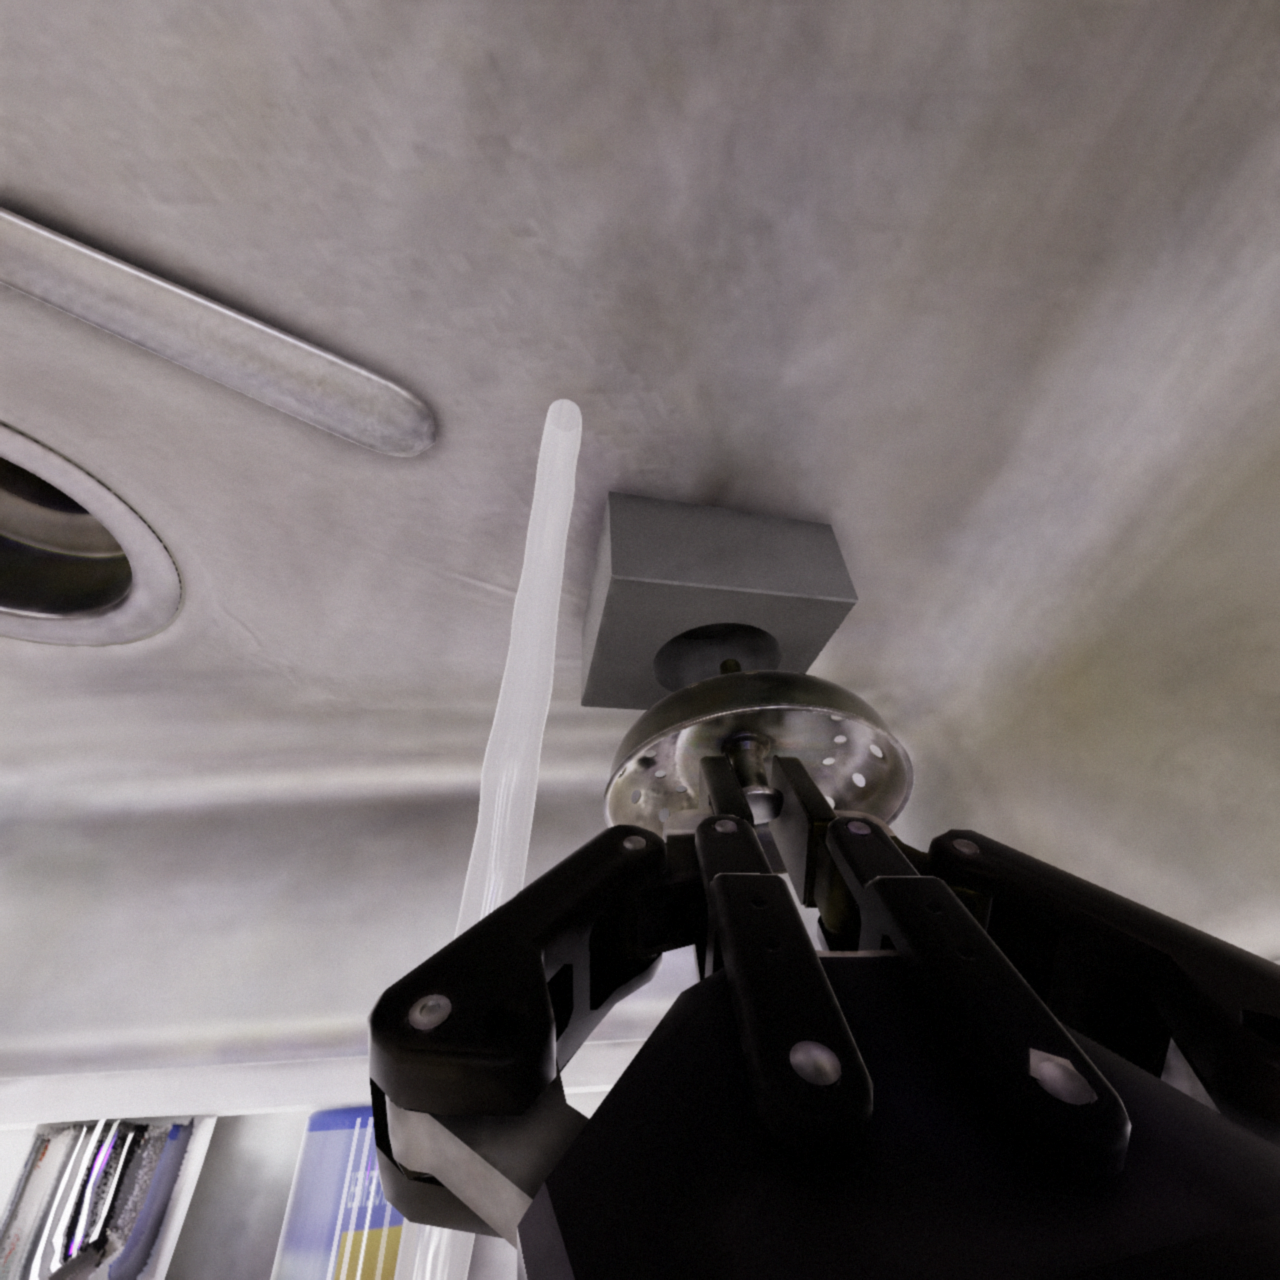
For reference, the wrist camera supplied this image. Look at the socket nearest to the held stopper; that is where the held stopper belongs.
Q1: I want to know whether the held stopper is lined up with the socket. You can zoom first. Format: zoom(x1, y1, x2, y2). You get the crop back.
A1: zoom(560, 530, 930, 900)
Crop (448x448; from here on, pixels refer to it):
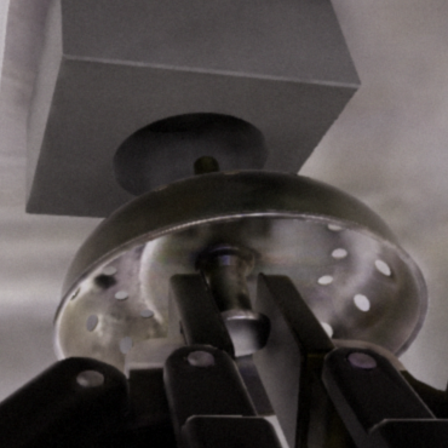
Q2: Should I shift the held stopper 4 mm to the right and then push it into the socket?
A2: No. That move goes the wrong way. Tilt the held stopper's tail end 10° away from the viewer, pivoting on its leading end. Shift the held stopper 4 mm to the left. Then slide it straight in.
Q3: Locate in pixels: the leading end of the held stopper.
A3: [205, 162]
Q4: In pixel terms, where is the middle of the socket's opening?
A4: [189, 162]
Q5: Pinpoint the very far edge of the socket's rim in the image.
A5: [197, 202]
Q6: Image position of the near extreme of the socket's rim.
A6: [181, 114]
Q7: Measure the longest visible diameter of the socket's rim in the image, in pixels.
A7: 158 px
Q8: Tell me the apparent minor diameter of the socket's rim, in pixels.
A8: 89 px
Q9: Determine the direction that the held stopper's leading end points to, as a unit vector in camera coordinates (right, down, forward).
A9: [-0.02, -0.68, 0.73]
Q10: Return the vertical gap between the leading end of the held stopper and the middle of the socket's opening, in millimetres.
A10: 1 mm
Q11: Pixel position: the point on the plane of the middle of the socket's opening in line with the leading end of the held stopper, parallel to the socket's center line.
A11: [204, 160]
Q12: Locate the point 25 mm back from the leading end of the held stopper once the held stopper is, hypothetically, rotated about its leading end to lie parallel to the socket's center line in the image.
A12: [220, 246]
